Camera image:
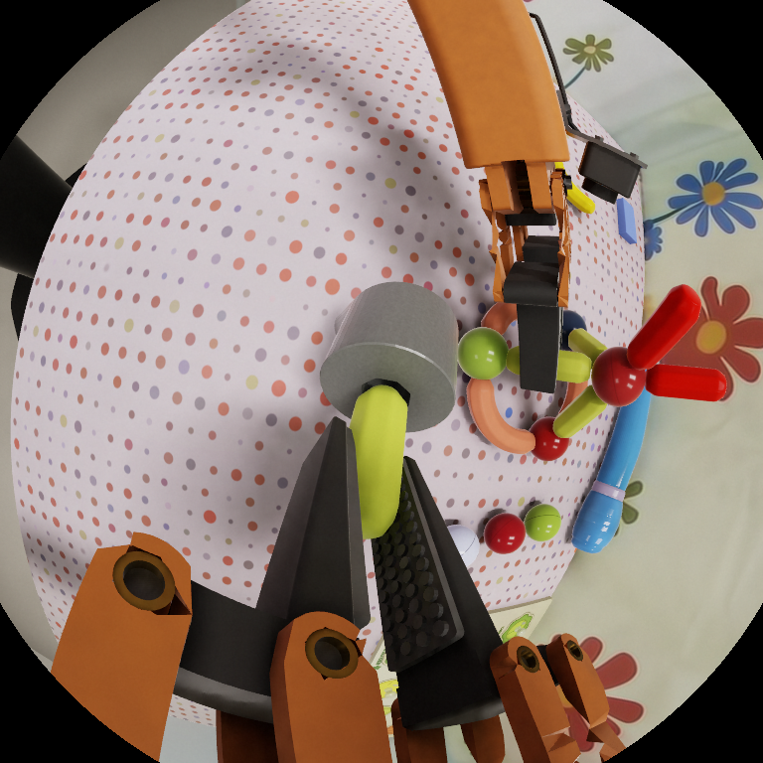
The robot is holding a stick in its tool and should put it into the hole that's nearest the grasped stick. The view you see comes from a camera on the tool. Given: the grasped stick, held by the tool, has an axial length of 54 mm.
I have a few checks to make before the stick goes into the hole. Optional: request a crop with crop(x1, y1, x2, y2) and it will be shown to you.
crop(260, 310, 480, 530)
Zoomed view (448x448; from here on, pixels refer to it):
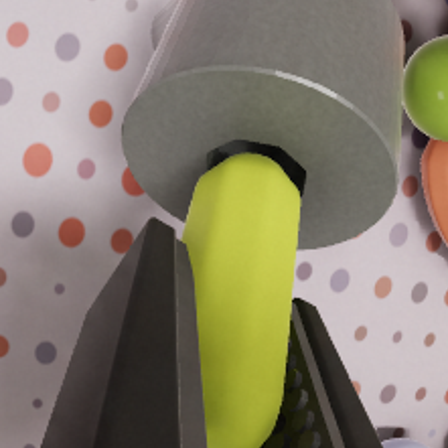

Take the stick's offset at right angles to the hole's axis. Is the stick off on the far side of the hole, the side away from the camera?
No

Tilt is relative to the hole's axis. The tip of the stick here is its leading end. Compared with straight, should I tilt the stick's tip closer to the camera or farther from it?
Closer to the camera.

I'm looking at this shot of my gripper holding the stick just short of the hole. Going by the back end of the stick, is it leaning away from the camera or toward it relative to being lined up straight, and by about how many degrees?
Toward the camera, 13.3°

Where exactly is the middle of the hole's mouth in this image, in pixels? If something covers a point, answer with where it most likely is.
(255, 175)

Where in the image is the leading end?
(251, 178)

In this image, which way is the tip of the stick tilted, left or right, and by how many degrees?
Left, 2.5 degrees

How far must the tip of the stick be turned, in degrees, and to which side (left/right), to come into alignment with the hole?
2.5 degrees, right

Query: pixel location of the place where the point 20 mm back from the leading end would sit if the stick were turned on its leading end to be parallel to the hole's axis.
(227, 273)

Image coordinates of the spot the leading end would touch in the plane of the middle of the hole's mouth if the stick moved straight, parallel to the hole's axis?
(253, 169)

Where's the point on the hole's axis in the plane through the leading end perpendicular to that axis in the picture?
(252, 184)

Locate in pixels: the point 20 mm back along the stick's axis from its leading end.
(236, 258)

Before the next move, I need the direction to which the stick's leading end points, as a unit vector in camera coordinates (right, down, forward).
[0.12, -0.59, 0.80]
